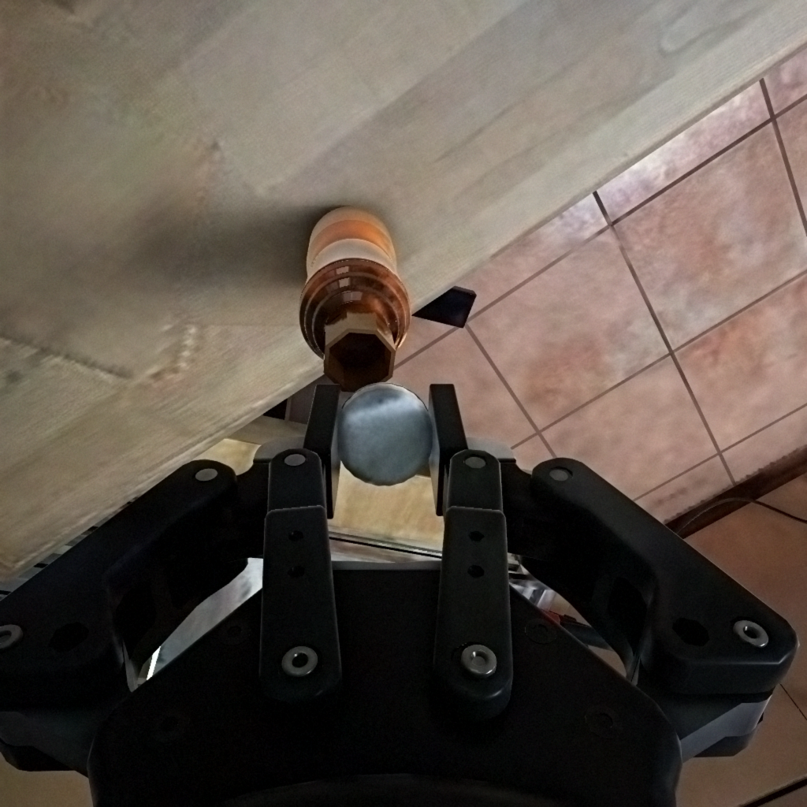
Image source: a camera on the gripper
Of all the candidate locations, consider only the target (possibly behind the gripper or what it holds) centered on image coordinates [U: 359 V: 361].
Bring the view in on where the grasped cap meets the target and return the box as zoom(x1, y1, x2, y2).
zoom(220, 330, 470, 580)
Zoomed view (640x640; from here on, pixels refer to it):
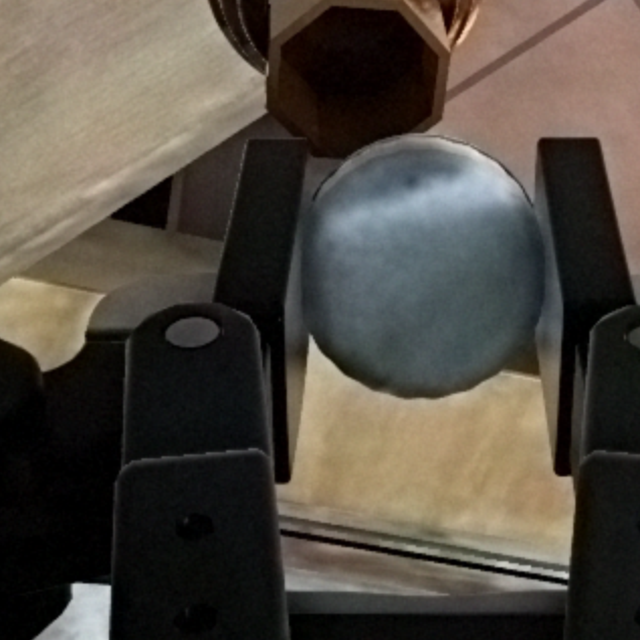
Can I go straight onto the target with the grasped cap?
No. Swing the grasped cap's back end 26° away from the camera, pivoting on its leading end. Shift the grasped cap 5 mm left and 15 mm towards the camera. Then slide it straight on.
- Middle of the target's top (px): (357, 80)
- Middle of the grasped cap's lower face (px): (420, 255)
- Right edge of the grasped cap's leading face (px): (542, 240)
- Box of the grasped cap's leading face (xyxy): [298, 134, 541, 375]
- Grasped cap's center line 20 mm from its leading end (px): (422, 277)
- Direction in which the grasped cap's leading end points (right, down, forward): [-0.04, -0.07, 1.00]
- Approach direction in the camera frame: [-0.11, -0.49, 0.87]
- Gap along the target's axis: 19 mm
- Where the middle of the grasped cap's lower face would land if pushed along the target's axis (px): (409, 180)
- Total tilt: 26°
